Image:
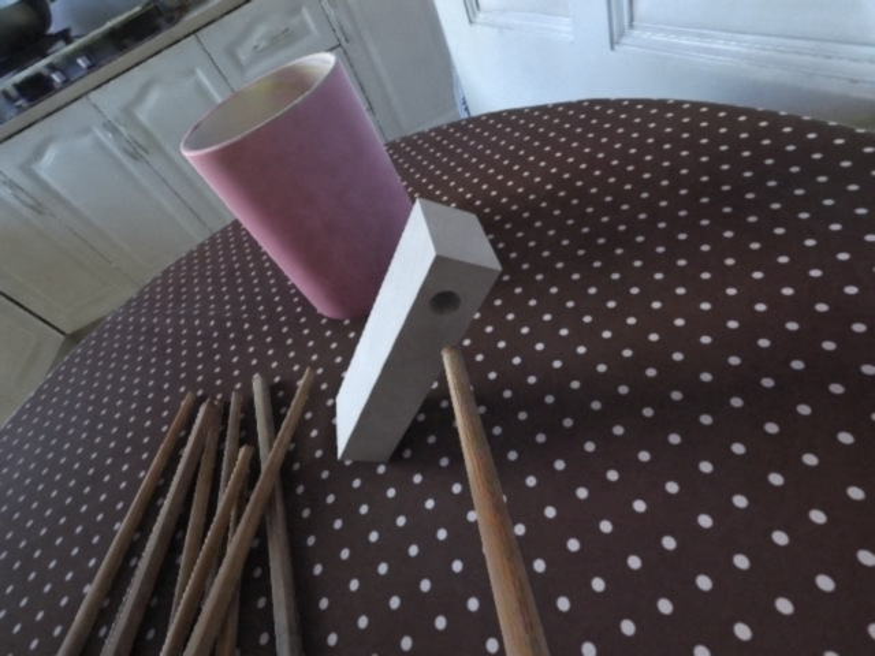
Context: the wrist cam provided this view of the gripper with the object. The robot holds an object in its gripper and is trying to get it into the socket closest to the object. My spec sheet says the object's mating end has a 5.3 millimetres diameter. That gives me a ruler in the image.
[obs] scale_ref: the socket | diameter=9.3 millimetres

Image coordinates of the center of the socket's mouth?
(444, 303)

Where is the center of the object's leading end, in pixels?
(450, 350)

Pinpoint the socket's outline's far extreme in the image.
(448, 314)

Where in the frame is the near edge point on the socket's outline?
(441, 291)

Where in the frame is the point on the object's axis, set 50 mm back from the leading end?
(501, 545)

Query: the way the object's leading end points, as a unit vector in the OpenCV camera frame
[-0.17, -0.69, 0.71]

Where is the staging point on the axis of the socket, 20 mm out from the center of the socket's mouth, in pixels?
(460, 353)

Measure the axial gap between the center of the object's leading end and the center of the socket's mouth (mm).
16 mm

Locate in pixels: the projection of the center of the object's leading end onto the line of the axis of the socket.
(457, 343)

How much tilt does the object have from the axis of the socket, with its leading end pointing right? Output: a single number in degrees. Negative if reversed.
1

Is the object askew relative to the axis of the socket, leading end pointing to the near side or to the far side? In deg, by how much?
0°

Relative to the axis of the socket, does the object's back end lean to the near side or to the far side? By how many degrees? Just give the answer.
0°

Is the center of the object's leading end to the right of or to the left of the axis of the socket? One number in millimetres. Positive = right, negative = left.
-2

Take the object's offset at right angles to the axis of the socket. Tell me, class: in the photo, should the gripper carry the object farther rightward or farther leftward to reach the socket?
It should carry it farther rightward.

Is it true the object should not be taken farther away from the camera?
Yes

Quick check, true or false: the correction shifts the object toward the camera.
True
